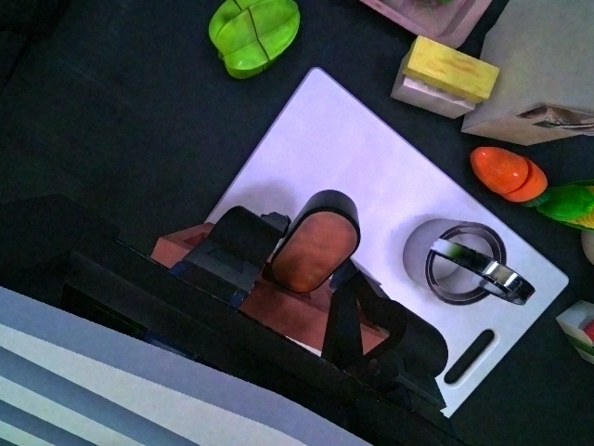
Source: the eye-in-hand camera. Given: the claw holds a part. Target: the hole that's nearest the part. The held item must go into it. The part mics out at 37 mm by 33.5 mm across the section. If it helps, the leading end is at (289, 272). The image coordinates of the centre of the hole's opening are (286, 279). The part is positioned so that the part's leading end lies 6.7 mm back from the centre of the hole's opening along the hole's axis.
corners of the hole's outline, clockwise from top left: (266, 261), (306, 280), (311, 300), (261, 277)
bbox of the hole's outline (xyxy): [261, 261, 311, 300]
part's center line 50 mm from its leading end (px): (328, 225)
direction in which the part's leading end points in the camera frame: [-0.51, 0.71, 0.48]
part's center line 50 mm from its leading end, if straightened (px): (319, 212)
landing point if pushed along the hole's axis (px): (285, 279)
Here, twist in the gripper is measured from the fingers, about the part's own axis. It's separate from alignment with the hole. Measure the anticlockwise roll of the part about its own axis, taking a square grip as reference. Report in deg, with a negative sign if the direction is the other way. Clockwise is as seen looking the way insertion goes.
-1
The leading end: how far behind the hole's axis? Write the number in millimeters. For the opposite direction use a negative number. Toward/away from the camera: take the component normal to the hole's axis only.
-2.9
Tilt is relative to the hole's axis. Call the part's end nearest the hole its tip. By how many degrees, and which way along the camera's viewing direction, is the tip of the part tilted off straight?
23° away from the camera
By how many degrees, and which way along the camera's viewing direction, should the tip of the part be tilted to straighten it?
23° toward the camera
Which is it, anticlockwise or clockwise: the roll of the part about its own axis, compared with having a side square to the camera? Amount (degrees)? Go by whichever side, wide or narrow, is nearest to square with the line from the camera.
anticlockwise, 14°
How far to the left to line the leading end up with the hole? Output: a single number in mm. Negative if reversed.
-0.9
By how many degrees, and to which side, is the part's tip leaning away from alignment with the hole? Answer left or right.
10 degrees, left
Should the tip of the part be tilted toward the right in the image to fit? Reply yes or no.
yes
